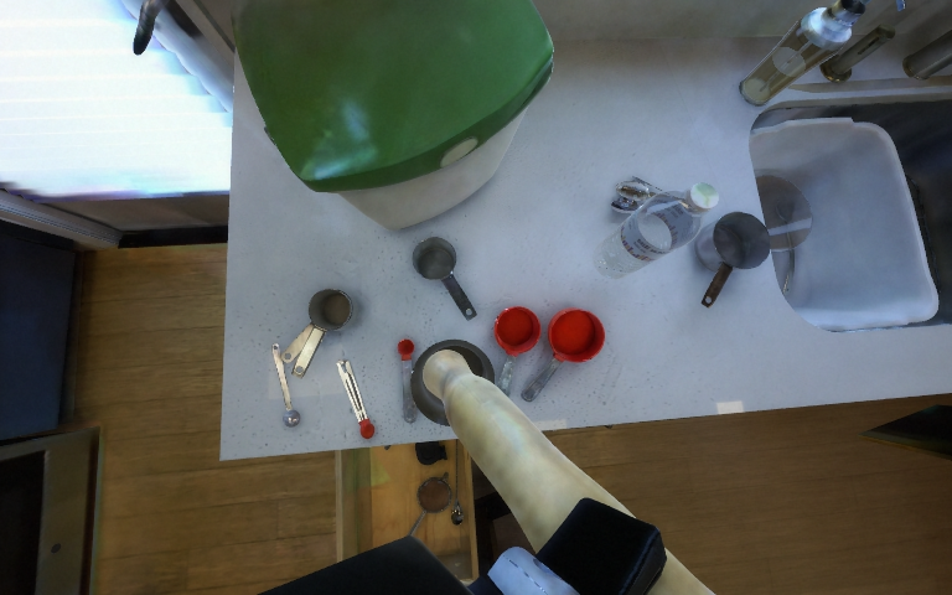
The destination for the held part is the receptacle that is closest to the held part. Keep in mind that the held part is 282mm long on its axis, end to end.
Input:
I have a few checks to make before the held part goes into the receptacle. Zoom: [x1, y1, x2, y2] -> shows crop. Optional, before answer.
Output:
[360, 270, 530, 440]
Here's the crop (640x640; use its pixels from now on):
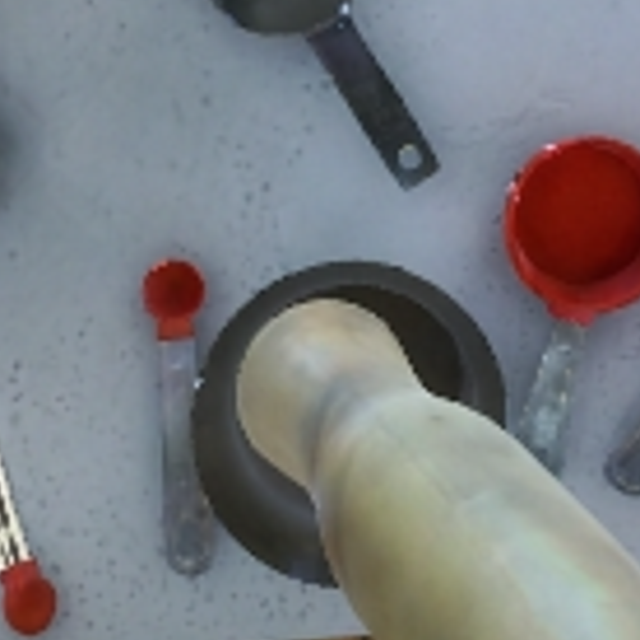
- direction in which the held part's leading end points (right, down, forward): [-0.29, -0.02, 0.96]

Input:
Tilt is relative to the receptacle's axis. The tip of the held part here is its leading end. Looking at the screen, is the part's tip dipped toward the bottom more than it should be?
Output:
No

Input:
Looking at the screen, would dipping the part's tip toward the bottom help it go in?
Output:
Yes
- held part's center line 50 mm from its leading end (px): [370, 444]
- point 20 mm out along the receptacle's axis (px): [349, 430]
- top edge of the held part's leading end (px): [325, 299]
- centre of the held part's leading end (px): [321, 385]

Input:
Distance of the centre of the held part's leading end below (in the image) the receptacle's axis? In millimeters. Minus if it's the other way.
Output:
-9.6

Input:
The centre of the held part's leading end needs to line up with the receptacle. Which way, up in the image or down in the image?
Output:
down
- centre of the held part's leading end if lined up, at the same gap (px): [350, 425]

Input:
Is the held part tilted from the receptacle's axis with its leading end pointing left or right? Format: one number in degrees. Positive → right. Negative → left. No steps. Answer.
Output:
-14.2

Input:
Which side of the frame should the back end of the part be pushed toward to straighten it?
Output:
Left
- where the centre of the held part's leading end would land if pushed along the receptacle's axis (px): [323, 382]
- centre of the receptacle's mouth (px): [351, 421]
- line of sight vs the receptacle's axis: 5.9°
